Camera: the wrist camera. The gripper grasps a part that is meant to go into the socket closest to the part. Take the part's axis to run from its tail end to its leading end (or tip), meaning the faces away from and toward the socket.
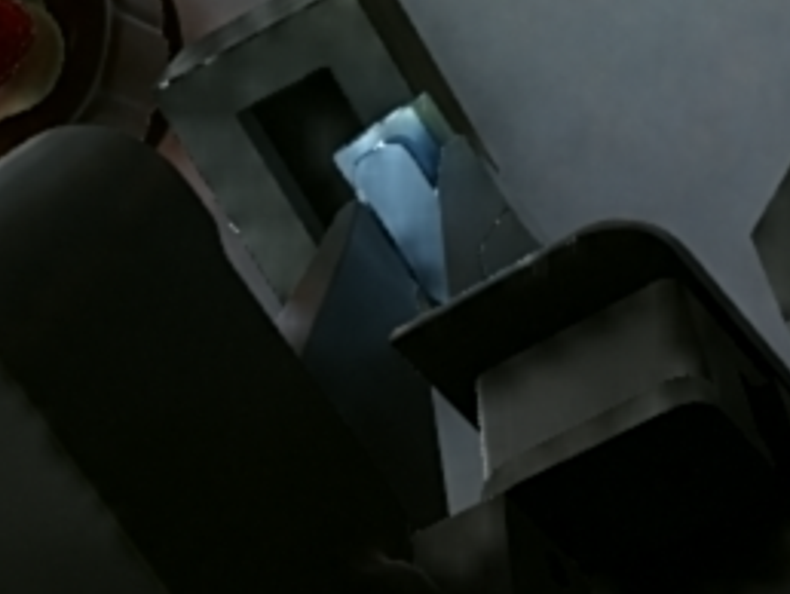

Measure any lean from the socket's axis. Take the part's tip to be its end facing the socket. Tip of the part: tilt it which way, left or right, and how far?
12.0° to the left

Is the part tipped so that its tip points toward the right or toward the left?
Its tip points toward the right.

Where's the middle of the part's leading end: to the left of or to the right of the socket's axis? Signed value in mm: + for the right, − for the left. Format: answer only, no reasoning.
18.5

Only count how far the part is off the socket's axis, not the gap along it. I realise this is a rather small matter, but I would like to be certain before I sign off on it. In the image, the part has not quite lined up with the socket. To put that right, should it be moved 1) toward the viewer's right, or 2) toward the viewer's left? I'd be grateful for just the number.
2

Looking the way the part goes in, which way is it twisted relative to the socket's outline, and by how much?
Counterclockwise, 6.1°
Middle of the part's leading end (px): [440, 197]
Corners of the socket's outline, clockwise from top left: [233, 113], [326, 64], [428, 234], [335, 278]
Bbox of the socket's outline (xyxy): [233, 64, 428, 278]
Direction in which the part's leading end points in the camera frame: [0.35, -0.15, 0.92]
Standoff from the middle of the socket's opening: 4.2 mm
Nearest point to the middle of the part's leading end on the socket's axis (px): [328, 183]
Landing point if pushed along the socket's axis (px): [442, 187]
